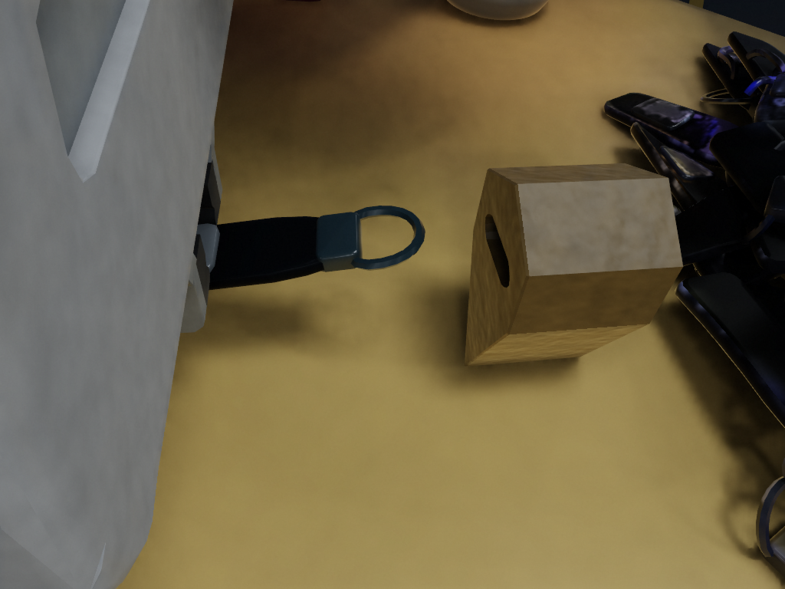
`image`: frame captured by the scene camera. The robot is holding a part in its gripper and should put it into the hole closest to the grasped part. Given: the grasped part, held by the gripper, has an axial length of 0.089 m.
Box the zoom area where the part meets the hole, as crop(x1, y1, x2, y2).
crop(200, 110, 620, 530)
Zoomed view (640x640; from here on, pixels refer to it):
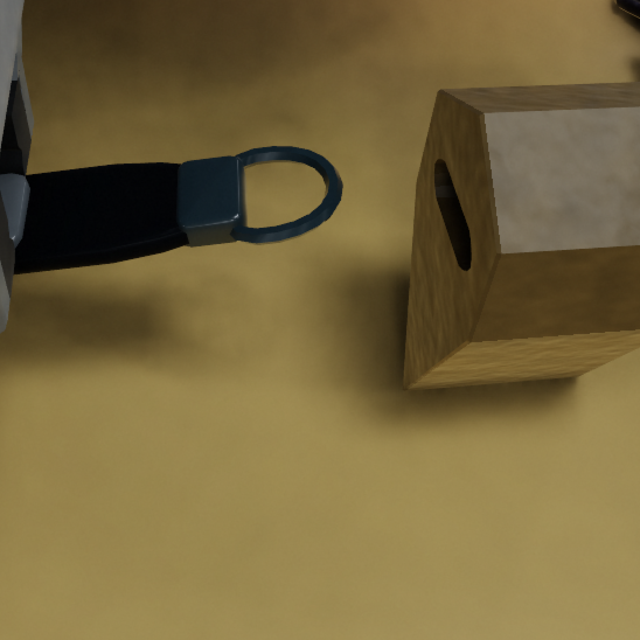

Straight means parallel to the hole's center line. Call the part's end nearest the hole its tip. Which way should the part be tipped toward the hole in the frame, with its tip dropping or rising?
dropping

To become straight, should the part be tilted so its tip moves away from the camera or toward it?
It should be tilted so its tip moves away from the camera.

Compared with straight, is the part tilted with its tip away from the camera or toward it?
It's tilted with its tip toward the camera.

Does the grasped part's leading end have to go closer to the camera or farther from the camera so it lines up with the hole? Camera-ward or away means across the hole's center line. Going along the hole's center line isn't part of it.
Closer

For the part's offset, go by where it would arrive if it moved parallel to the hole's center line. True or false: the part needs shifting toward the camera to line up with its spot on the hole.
True
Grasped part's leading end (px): [343, 184]
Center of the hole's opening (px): [452, 213]
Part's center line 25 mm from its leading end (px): [189, 203]
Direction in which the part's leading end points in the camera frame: [0.99, -0.11, -0.07]

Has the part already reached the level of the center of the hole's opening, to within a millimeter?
No
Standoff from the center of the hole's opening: 16.5 mm
